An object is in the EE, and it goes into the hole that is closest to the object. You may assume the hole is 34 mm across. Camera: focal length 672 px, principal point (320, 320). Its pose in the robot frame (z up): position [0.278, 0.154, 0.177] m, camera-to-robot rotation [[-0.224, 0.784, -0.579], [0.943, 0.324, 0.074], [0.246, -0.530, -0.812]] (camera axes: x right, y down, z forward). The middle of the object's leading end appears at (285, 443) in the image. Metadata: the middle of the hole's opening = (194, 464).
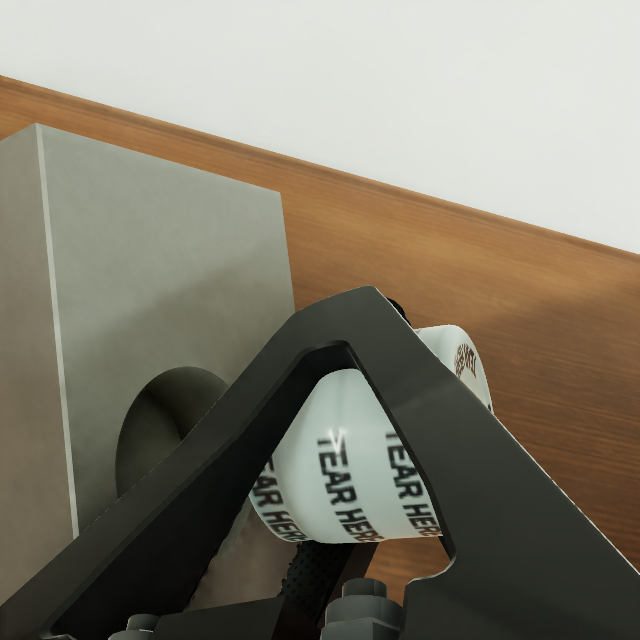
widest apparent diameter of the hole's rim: 204 px
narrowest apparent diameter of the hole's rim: 141 px
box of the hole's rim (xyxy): [115, 366, 256, 570]
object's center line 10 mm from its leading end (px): (339, 438)
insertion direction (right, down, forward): [-0.83, 0.16, 0.53]
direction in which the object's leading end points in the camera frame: [-0.90, 0.16, 0.41]
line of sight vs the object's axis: 61°
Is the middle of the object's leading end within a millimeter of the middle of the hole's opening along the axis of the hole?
no
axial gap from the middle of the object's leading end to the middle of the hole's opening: 14.4 mm
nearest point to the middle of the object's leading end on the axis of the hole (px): (260, 460)
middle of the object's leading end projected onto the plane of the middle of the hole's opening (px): (221, 448)
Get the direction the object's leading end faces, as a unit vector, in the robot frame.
[0.09, -0.76, -0.64]
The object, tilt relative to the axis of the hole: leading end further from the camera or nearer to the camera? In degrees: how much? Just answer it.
8° nearer
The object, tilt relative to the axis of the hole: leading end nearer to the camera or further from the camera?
nearer
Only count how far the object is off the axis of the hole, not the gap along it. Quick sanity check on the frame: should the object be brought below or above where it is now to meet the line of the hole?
Below
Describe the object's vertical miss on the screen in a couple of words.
Too far up
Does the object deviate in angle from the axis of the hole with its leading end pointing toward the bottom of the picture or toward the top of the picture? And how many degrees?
1° down
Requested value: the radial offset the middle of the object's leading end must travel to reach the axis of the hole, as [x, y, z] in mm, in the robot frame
[5.7, -3.4, 3.3]
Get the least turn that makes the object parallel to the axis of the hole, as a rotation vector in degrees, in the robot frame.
[6, 4, -3]
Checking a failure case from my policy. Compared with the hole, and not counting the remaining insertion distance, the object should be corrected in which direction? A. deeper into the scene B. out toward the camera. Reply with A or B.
B
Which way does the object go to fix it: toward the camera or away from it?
Toward the camera, 7.0 mm.
